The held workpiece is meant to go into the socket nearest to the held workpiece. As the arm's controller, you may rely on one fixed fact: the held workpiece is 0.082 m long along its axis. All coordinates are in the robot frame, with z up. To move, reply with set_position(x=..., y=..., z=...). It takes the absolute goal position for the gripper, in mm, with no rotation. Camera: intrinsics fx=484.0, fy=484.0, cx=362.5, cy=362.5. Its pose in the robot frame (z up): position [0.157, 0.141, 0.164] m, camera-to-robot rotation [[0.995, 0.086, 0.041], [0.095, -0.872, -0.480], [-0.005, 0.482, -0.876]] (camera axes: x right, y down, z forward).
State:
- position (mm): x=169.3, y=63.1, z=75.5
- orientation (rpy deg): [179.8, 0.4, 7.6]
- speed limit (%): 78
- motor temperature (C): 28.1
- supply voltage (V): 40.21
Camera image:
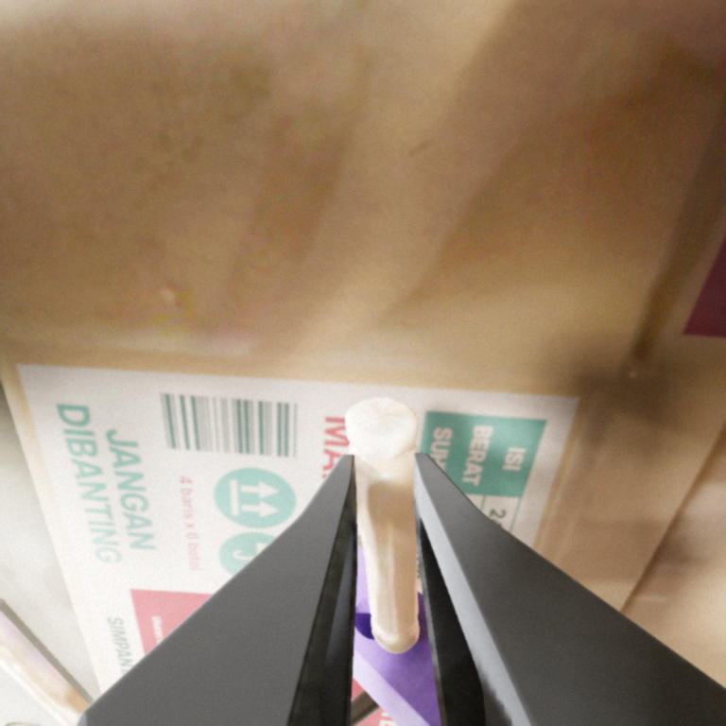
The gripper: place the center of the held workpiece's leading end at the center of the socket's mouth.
set_position(x=163.5, y=59.7, z=68.9)
